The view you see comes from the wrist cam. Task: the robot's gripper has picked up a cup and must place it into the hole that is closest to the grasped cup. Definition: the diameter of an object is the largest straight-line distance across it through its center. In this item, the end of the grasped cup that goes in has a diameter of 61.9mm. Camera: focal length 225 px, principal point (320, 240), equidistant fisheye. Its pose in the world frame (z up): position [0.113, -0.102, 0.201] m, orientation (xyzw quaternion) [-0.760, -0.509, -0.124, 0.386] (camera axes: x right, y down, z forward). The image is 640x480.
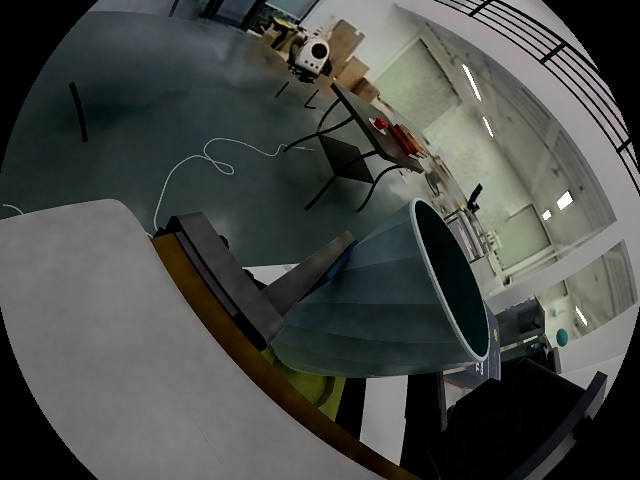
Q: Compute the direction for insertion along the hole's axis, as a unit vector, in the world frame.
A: [0.00, 0.00, -1.00]
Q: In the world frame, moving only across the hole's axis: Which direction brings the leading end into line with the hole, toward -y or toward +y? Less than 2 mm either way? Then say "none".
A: -y
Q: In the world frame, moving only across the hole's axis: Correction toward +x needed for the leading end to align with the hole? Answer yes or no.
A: yes
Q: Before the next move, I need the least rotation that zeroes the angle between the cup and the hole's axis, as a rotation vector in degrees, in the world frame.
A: [4, 1, 0]
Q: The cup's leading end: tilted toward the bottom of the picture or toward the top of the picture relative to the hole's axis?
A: down
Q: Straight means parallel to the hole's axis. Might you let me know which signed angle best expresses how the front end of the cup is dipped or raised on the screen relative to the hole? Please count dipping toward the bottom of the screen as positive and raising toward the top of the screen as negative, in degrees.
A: +2.4°
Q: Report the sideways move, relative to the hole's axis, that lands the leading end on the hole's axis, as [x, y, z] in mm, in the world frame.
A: [33.9, -8.1, 0.0]
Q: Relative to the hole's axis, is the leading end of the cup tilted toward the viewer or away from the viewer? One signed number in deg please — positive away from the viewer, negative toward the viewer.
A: -3.7
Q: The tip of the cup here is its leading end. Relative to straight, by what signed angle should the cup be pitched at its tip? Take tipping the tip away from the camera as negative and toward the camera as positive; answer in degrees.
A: -3.7°
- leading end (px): (302, 336)
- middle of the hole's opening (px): (305, 376)
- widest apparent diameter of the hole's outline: 72 px
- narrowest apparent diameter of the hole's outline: 64 px
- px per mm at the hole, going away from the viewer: 1.0
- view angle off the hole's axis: 32.0°
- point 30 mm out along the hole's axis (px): (327, 376)
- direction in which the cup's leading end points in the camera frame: [-0.63, 0.48, 0.61]
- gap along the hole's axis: 13.9 mm
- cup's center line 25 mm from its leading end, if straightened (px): (320, 332)
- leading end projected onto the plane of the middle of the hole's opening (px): (293, 338)
